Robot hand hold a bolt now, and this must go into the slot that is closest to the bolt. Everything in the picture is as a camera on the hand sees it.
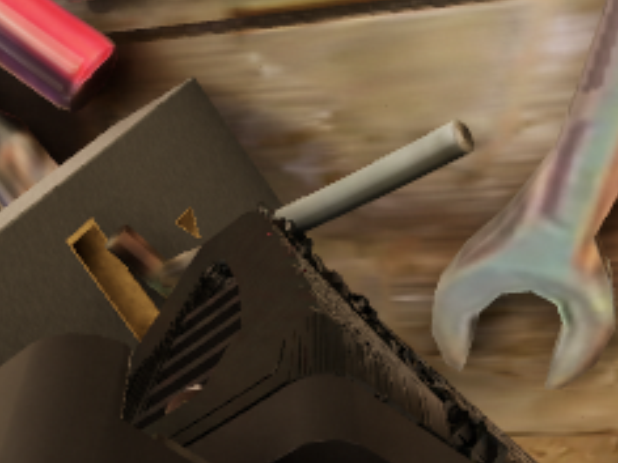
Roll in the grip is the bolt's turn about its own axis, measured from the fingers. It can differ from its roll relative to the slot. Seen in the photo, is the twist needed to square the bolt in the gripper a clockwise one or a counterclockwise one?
It's a counterclockwise twist.

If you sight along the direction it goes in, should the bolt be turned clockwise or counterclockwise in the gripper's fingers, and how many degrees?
Counterclockwise, 4 degrees

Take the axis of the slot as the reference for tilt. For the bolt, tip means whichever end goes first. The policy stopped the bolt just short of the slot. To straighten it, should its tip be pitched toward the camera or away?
Its tip should be pitched toward the camera.

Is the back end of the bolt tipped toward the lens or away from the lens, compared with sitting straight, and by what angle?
Toward the lens, 7°

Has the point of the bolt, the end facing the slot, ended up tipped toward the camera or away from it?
Away from it

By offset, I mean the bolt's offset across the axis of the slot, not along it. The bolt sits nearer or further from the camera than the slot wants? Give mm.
Further, 7.3 mm.

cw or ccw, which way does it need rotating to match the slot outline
cw
